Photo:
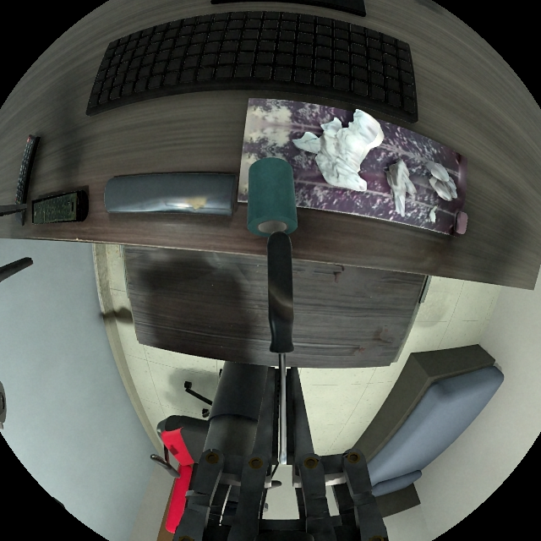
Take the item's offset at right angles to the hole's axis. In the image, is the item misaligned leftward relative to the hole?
No
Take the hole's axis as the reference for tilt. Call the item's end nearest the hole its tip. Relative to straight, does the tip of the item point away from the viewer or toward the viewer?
toward
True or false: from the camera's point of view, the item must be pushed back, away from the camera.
False
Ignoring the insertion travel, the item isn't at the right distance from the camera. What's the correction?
Bring it closer to the camera.
